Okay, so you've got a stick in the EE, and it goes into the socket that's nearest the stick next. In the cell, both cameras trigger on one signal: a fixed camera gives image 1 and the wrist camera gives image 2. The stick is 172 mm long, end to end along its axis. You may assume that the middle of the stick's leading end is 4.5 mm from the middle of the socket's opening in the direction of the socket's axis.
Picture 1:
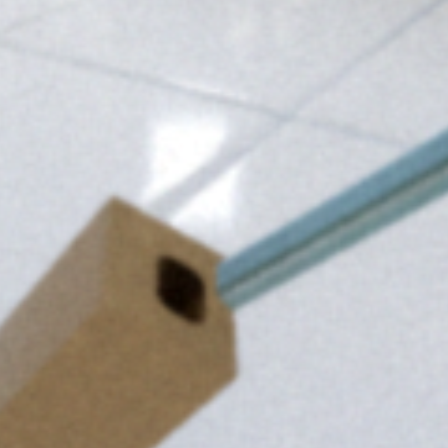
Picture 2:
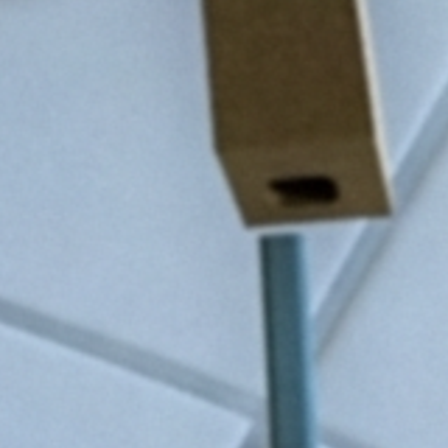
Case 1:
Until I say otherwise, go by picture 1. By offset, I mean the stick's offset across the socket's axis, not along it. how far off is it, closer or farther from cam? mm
closer, 1.3 mm

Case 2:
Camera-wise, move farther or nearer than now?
Farther

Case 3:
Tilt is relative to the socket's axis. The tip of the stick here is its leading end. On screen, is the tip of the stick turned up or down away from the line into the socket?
up

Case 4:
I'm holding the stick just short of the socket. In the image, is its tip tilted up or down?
Up

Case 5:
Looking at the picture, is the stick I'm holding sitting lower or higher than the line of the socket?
lower

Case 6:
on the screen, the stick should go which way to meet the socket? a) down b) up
b

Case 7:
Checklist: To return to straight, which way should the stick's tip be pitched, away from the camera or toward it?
The tip should be pitched 4° away from the camera.

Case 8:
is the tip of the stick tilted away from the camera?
no

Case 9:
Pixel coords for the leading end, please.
(227, 286)

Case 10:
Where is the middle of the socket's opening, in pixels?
(181, 289)

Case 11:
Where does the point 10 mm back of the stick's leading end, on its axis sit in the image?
(325, 230)

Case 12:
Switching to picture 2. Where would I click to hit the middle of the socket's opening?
(301, 191)

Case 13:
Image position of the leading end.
(282, 238)

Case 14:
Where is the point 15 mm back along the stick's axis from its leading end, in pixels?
(290, 380)

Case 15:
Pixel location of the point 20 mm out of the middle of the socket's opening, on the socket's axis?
(316, 363)

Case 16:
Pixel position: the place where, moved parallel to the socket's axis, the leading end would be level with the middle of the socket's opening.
(279, 202)

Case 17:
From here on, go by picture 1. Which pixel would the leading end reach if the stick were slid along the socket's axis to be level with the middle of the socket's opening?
(196, 316)

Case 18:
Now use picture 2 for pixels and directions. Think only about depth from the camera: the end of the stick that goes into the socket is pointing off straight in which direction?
Toward the camera

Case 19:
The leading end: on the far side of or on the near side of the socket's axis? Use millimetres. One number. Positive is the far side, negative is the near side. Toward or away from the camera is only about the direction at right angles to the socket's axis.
1.8

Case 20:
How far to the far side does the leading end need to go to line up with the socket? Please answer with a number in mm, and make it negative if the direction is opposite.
-1.8
